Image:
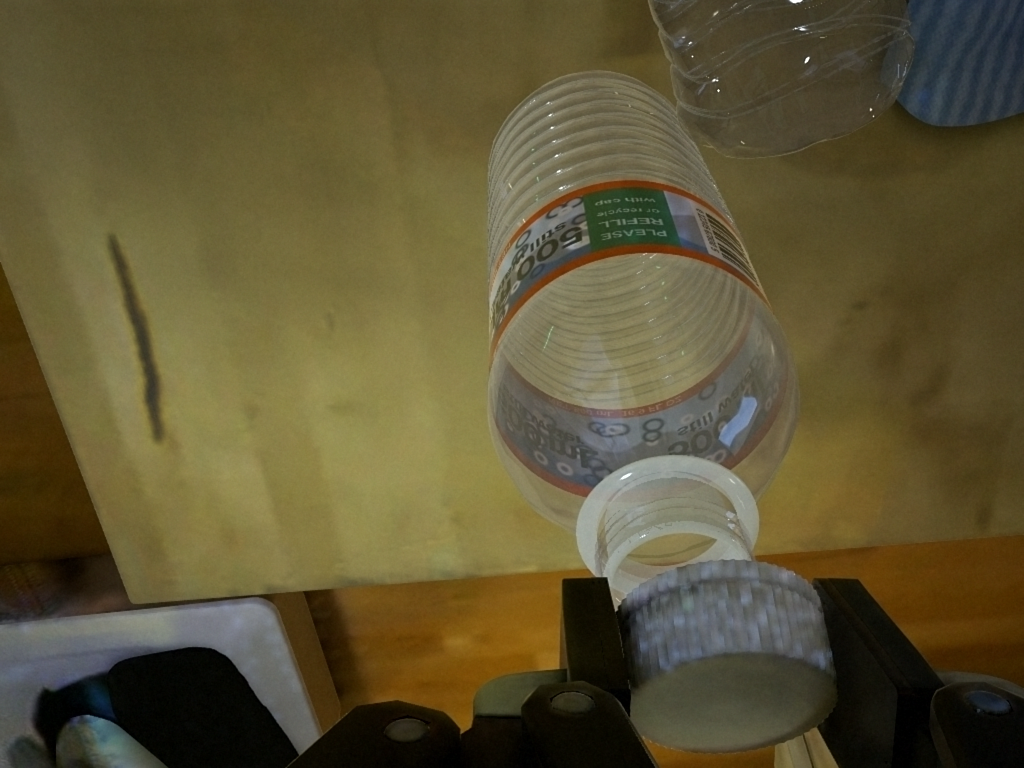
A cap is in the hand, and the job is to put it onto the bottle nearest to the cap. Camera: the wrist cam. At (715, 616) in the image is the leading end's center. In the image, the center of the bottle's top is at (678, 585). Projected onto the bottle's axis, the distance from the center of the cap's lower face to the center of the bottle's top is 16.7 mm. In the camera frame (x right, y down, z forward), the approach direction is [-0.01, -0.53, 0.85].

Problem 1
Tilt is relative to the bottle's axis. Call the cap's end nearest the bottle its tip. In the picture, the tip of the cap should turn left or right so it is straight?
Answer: left
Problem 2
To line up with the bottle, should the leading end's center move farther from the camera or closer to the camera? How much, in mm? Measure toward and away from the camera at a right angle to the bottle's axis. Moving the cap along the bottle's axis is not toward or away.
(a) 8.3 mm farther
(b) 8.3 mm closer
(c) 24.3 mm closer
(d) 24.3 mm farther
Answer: a
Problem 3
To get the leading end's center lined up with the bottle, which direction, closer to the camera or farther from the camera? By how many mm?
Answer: 8.3 mm farther
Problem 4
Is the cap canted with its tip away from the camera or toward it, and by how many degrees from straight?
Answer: Tip toward the camera, 13°
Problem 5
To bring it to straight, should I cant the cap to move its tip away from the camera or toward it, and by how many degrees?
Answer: Tip away from the camera, 13°
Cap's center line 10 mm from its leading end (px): (725, 677)
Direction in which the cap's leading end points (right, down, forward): [-0.01, -0.72, 0.70]
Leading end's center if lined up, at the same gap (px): (693, 660)
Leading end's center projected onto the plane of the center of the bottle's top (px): (698, 542)
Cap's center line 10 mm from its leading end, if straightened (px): (727, 667)
